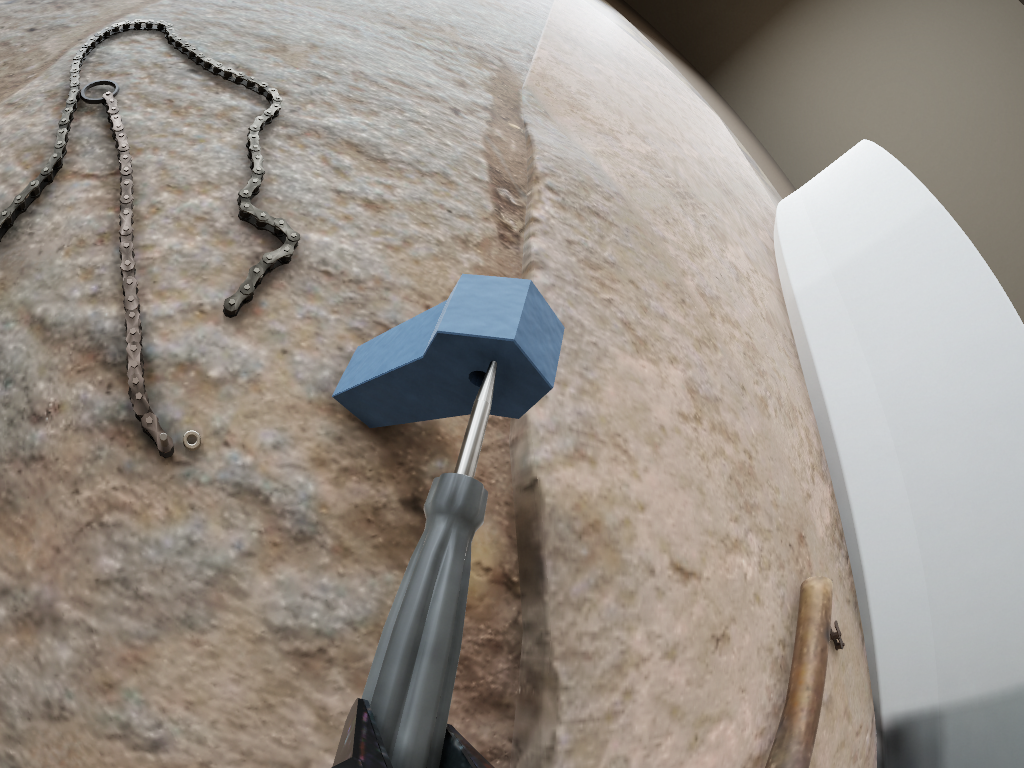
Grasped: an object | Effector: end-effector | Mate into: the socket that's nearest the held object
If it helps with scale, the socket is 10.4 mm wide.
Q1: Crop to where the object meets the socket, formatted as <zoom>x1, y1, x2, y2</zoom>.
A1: <zoom>420, 290, 580, 450</zoom>
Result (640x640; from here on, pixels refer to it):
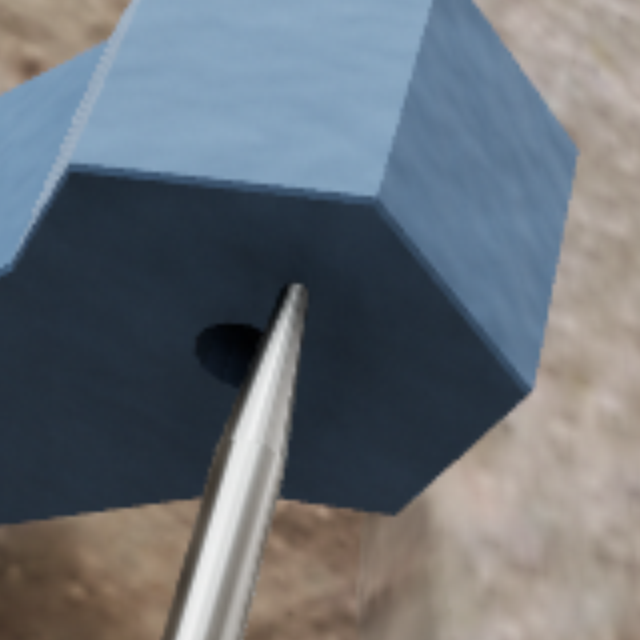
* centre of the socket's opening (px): [245, 358]
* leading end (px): [295, 291]
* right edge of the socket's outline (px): [297, 374]
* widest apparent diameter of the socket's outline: 106 px
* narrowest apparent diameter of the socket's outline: 63 px
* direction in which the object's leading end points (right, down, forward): [0.16, -0.71, 0.68]
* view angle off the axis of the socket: 53.8°
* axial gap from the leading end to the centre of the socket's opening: 1 mm
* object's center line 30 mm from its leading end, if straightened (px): [211, 569]
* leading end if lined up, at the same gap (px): [241, 369]
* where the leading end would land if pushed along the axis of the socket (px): [299, 279]
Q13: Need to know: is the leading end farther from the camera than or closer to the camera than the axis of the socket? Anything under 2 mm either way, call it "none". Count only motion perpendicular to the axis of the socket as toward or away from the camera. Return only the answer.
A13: closer
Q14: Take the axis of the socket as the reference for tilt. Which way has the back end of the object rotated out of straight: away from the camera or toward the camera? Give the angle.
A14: Toward the camera, 6.4°
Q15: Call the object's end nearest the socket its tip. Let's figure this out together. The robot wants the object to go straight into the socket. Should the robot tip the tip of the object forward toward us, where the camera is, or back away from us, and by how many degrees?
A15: Forward toward us, 6.4 degrees.
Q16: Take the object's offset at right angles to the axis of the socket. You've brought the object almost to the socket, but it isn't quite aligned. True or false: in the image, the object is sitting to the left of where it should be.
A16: False
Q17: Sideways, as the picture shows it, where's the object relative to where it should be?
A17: Too far right
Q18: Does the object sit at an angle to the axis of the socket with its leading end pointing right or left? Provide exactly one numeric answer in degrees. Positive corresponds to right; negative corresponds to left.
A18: -1.3
